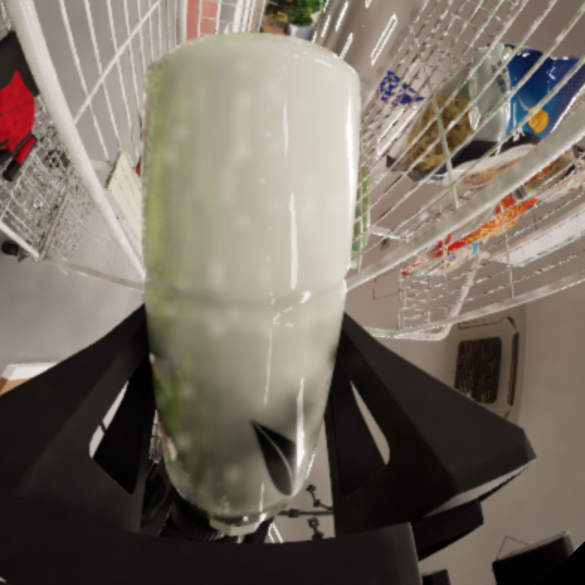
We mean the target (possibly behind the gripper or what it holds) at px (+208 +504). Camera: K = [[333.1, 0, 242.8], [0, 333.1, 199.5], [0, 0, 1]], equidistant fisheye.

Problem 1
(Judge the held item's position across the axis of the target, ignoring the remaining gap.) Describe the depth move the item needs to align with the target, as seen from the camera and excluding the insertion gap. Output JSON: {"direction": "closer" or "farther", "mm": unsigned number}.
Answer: {"direction": "farther", "mm": 1.8}

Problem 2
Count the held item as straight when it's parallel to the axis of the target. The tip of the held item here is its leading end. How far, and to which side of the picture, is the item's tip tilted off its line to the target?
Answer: 12° to the right

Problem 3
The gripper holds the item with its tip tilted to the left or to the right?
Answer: The tip is tilted to the right.

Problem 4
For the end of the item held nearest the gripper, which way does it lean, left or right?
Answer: left

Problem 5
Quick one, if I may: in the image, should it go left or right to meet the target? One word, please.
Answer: left
